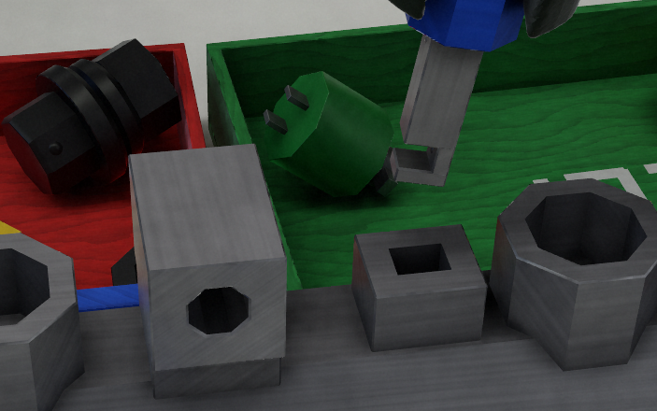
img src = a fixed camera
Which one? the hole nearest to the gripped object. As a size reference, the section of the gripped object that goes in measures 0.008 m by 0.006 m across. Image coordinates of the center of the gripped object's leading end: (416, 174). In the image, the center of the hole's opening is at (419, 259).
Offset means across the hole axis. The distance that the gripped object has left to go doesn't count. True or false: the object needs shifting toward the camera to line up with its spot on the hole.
True

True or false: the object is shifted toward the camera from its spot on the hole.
False

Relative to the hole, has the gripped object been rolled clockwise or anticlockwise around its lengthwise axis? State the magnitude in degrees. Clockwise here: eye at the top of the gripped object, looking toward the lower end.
Clockwise, 7 degrees

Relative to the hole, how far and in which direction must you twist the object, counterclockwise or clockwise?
Twist it 7° counterclockwise.

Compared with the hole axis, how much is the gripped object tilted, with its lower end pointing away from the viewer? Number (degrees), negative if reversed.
-4

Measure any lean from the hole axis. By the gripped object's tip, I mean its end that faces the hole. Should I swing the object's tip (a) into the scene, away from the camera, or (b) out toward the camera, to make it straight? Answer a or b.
a

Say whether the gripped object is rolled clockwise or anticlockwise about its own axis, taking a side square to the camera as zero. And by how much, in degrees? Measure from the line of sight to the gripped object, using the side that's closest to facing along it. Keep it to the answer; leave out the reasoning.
Anticlockwise, 16 degrees

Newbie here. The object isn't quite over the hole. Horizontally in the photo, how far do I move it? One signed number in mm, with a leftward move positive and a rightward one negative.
-2 mm

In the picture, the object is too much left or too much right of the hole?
Too much left

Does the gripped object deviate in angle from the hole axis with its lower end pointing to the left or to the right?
Left

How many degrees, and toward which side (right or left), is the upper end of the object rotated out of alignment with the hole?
9° to the right

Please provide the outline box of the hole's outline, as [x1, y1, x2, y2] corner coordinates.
[388, 243, 452, 275]

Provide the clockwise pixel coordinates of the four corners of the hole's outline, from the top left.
(388, 248), (441, 243), (452, 269), (397, 275)

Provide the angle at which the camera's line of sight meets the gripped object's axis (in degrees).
58 degrees

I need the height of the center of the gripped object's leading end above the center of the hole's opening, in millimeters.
14 mm

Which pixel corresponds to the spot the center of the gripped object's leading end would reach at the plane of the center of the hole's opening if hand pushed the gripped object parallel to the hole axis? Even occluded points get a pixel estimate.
(410, 246)

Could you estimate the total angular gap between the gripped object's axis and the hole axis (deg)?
10 degrees
